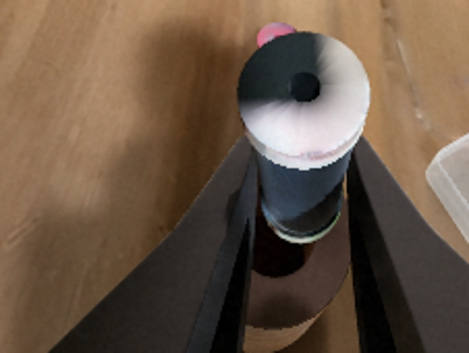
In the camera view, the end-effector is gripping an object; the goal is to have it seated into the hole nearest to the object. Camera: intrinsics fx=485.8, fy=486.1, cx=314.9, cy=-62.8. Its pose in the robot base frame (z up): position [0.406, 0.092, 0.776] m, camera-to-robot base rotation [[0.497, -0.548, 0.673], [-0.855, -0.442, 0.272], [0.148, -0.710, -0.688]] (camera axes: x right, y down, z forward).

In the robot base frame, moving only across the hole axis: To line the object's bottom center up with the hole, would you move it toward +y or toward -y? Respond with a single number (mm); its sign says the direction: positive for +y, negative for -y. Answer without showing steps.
+2
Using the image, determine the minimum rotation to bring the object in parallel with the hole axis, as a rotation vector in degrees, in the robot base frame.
[4, 7, 0]
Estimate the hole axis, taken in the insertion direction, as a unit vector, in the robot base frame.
[0.00, 0.00, -1.00]
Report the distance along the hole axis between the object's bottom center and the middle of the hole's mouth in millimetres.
16 mm
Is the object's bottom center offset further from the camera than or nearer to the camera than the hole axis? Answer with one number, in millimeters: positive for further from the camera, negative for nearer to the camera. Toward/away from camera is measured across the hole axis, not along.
+4
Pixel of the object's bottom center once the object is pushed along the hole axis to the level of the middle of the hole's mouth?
(294, 216)
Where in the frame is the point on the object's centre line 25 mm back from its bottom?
(302, 164)
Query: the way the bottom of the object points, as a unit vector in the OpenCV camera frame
[-0.03, 0.67, 0.74]
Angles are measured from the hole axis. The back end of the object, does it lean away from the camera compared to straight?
No
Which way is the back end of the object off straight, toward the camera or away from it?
Toward the camera, by 6°.
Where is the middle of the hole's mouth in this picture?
(276, 228)
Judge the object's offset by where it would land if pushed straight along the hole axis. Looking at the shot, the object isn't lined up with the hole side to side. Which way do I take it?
Left
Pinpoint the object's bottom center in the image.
(301, 196)
